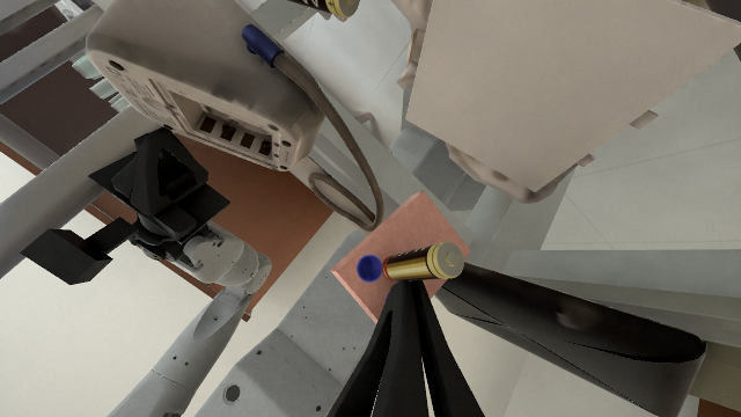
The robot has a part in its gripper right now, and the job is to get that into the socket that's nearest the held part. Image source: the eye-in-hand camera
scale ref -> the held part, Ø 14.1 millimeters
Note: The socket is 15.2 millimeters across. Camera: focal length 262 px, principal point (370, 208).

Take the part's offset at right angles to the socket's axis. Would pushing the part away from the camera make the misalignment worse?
Yes
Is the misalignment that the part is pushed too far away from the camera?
Yes
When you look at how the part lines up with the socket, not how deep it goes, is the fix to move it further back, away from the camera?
No
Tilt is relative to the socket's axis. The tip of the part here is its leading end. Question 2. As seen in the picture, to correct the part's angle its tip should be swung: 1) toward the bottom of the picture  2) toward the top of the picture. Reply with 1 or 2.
2
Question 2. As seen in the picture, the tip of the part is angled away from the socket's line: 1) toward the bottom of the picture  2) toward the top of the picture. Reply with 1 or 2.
1
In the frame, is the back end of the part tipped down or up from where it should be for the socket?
up
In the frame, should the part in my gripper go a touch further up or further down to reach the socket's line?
down
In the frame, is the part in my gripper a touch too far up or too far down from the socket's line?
up
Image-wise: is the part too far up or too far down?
Too far up
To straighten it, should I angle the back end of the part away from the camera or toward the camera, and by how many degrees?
Toward the camera, 2 degrees
